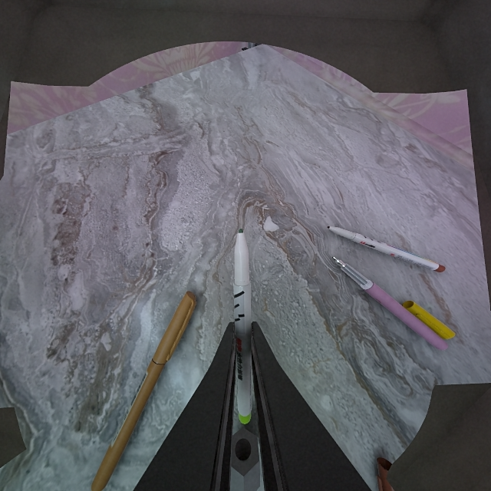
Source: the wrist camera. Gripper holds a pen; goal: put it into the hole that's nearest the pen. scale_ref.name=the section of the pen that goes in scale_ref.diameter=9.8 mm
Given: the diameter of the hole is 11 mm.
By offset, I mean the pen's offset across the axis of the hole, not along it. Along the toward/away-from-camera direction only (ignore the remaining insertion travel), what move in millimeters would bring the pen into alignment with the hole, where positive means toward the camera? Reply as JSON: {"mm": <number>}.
{"mm": 3}
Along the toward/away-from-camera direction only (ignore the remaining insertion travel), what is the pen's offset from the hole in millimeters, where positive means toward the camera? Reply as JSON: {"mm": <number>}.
{"mm": -3}
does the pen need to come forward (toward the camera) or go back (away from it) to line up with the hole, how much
forward, 3 mm
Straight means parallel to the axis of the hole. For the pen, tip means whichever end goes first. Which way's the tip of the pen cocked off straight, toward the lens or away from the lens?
Away
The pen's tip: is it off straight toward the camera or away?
Away, by 12°.
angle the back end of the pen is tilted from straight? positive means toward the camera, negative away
+12°
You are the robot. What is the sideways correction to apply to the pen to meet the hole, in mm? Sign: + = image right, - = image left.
-2 mm
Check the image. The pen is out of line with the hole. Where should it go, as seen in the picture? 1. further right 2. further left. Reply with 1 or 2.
2
